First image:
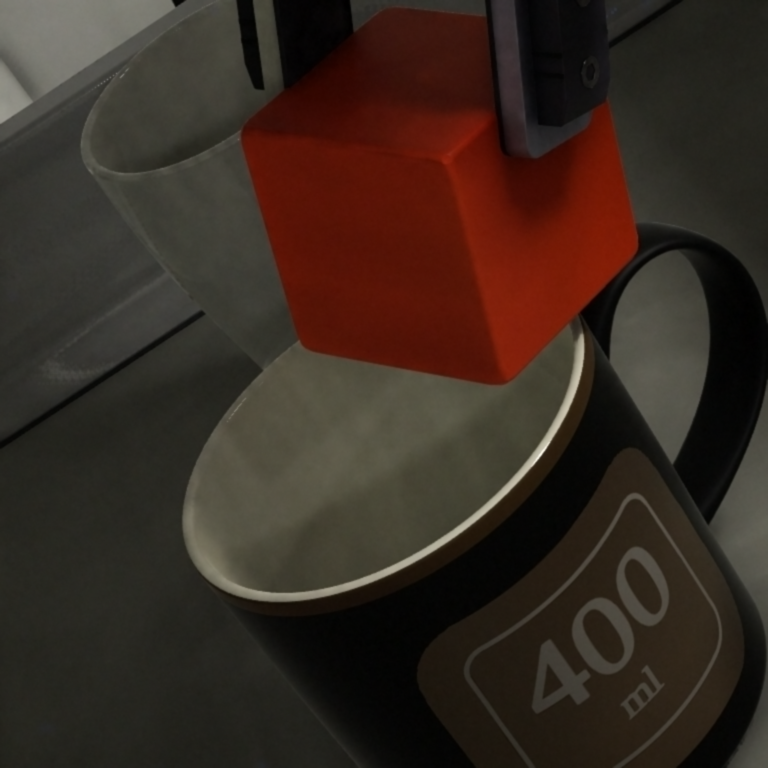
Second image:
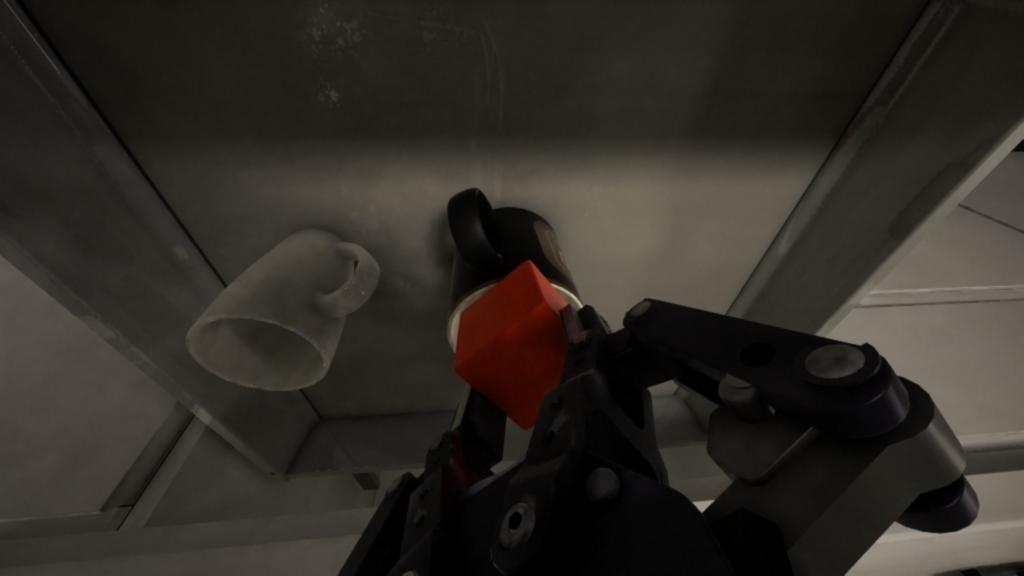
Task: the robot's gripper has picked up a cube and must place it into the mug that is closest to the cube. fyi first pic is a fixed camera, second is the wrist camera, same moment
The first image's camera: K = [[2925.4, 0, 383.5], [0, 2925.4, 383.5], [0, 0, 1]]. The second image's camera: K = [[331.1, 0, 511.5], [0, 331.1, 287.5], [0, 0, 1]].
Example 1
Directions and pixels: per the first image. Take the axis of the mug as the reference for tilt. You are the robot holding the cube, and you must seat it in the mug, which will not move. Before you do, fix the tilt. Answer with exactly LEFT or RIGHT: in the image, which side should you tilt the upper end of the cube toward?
LEFT

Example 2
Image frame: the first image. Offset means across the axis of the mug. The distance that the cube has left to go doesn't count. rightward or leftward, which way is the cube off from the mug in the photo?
rightward
